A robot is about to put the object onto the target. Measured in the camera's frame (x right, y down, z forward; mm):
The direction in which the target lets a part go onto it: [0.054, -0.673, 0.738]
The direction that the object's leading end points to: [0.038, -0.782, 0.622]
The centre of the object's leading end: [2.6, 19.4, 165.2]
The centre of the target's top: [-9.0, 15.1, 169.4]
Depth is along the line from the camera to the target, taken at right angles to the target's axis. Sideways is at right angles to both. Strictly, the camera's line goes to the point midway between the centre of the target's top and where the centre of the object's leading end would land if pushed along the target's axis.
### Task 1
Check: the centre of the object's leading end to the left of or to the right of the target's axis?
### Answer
right
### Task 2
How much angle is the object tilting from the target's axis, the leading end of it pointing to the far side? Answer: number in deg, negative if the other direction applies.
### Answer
-9
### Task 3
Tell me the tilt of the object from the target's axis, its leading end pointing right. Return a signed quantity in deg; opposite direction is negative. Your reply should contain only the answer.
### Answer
-2
